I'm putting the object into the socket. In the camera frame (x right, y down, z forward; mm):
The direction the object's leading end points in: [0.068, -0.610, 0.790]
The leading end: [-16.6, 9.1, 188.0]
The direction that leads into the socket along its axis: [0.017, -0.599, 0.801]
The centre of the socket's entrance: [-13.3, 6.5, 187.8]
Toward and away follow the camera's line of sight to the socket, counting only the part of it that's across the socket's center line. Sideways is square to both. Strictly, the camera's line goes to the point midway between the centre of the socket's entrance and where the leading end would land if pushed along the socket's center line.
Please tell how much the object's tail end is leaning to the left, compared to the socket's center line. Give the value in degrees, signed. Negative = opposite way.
3

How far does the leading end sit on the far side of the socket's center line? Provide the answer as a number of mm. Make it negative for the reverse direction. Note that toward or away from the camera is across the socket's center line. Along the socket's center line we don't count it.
3

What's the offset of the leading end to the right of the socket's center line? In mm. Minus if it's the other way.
-3

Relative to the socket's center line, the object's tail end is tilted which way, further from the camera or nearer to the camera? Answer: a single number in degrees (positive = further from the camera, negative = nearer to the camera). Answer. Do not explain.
1
